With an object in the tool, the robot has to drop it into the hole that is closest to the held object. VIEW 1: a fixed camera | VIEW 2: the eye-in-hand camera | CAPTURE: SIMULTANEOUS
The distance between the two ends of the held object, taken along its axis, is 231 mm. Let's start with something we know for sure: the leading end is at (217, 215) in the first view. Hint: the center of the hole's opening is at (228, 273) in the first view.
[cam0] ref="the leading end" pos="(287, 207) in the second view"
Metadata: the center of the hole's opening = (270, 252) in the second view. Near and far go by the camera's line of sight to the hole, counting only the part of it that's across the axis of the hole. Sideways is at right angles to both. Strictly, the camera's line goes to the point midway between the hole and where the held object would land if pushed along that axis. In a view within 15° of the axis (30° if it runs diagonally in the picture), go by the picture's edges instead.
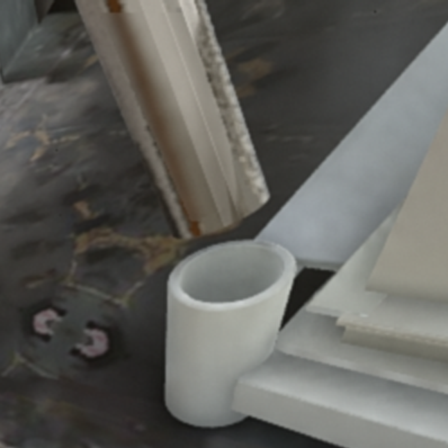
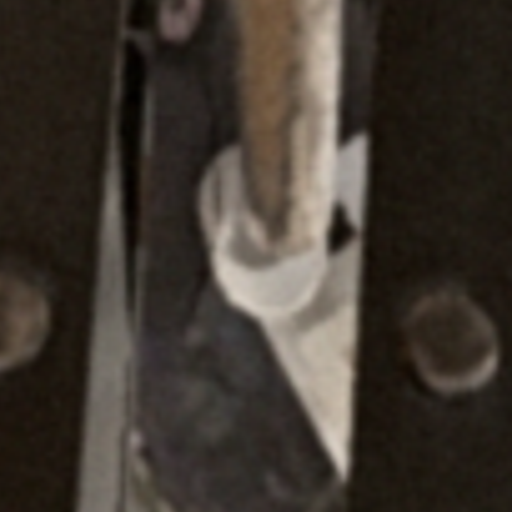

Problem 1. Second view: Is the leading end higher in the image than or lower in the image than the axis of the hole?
higher
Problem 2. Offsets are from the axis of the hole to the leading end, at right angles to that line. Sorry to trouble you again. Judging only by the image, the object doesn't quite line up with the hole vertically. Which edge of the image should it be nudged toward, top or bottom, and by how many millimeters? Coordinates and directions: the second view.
Bottom, 8.5 mm
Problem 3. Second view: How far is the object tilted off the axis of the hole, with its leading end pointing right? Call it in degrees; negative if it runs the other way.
5
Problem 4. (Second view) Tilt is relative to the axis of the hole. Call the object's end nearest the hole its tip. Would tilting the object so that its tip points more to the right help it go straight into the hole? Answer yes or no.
no
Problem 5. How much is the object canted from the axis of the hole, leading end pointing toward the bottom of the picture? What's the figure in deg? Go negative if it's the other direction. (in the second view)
26
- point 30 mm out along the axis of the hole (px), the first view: (246, 153)
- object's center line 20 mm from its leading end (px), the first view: (186, 131)
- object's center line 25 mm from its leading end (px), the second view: (287, 156)
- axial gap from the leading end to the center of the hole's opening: 9.2 mm
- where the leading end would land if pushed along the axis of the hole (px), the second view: (282, 197)
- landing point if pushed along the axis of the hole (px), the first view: (214, 247)
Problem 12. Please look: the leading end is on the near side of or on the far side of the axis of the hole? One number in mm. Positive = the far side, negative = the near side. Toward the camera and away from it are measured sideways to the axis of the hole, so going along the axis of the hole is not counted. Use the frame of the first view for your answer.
8.3
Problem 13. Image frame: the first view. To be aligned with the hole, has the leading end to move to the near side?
yes
